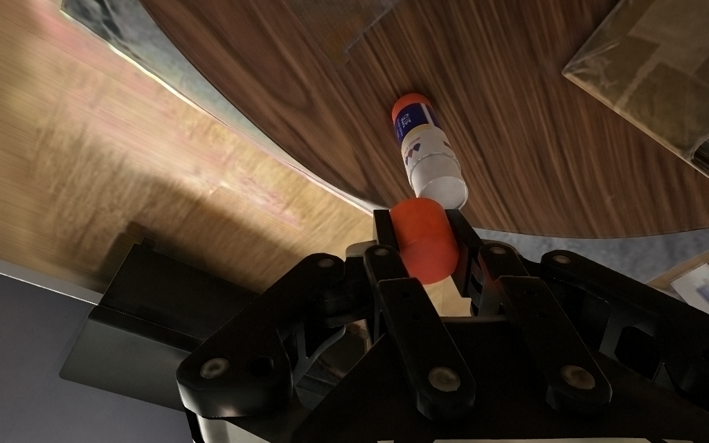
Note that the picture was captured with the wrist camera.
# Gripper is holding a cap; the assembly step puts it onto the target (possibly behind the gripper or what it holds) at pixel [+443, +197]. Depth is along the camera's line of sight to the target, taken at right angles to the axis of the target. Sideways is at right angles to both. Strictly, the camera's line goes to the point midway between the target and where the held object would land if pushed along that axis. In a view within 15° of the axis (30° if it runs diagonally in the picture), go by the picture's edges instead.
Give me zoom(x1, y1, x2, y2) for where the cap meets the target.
zoom(320, 110, 500, 290)
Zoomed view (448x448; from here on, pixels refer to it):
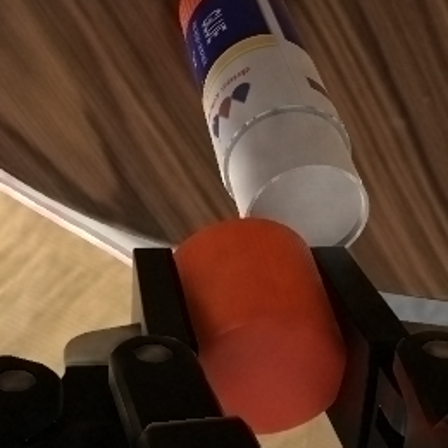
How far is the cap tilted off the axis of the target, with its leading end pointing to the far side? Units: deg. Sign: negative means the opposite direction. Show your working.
If it were straight, the cap would be seen about 41° from end-on
It's seen about 41° from end-on
Its rear end leans 41 - 41 = 0°
So: 0
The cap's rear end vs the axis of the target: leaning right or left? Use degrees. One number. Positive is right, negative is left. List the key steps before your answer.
Leading end at (238, 278)
20 mm back along its center line: (259, 357)
If it were straight, that would be at (258, 358)
The difference has a component of 1.6 px right
At about 6.32 px/mm, that's 1.6 / 6.32 = 0.3 mm
Its rear end leans asin(0.3 / 20) = 1° that way, so its leading end points left
So: 1
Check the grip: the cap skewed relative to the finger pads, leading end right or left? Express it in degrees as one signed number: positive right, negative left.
-1
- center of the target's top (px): (306, 217)
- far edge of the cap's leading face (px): (256, 330)
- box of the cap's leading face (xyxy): [162, 216, 314, 335]
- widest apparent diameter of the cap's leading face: 154 px
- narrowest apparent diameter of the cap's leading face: 115 px
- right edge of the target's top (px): (369, 198)
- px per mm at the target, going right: 5.4
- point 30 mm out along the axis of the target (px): (345, 323)
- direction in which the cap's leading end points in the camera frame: [-0.05, -0.63, 0.78]
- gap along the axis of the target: 17.0 mm
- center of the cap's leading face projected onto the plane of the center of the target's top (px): (223, 222)
